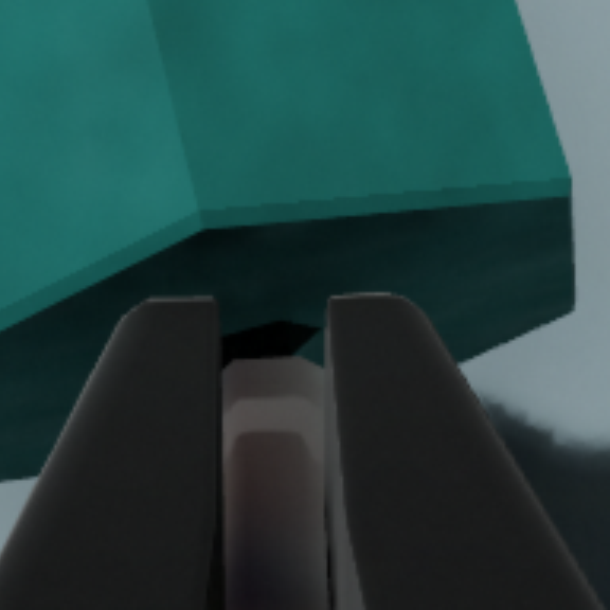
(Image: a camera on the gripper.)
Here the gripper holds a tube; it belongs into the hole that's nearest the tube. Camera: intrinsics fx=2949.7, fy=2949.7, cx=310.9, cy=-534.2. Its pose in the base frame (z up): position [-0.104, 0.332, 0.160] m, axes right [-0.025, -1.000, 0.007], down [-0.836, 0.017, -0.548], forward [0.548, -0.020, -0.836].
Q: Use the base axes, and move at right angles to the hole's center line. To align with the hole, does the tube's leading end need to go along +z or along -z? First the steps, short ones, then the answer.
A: Move right ≈ -0.6 mm, along [0.22, -0.97, 0.06]
Move farther from the camera ≈ 3.2 mm, along [0.01, -0.06, -1.00]
z: -0.6 × 0.06 + 3.2 × -1.0 = -3.2 mm
Final answer: -z
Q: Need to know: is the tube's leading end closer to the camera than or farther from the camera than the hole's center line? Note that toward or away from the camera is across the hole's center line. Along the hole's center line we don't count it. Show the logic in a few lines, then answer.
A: Leading end at (273, 380), hole at (248, 349)
Gap along the axis ≈ 2.3 mm
Pushed straight in, it lands at (258, 321)
Its miss has a component of 24.3 px closer to the camera
Scale that way ≈ 7.58 px/mm
Offset = 24.3 / 7.58 = 3.2 mm
Final answer: Closer
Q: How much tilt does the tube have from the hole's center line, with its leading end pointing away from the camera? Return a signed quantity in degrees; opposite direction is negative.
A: 6
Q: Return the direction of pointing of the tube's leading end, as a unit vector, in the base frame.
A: [1.00, -0.01, -0.09]
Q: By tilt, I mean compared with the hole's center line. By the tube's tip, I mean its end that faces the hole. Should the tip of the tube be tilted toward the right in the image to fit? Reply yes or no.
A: no
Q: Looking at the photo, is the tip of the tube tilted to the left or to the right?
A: To the right.
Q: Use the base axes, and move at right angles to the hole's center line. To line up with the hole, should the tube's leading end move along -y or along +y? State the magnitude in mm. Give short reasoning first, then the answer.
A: Move right ≈ -0.6 mm, along [0.22, -0.97, 0.06]
Move farther from the camera ≈ 3.2 mm, along [0.01, -0.06, -1.00]
y: -0.6 × -0.97 + 3.2 × -0.06 = 0.4 mm
Final answer: 0.4 mm +y
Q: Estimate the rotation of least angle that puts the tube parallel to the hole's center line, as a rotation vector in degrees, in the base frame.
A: [1, -5, 14]
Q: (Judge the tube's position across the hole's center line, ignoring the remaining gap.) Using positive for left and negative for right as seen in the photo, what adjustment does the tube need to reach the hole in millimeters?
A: +0.6 mm
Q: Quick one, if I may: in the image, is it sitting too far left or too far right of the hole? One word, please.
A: right
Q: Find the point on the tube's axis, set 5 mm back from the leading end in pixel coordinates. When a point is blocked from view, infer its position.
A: (274, 512)
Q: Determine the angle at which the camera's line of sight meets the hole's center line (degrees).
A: 74
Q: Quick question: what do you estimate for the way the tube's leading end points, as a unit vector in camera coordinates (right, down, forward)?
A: [-0.02, -0.78, 0.62]
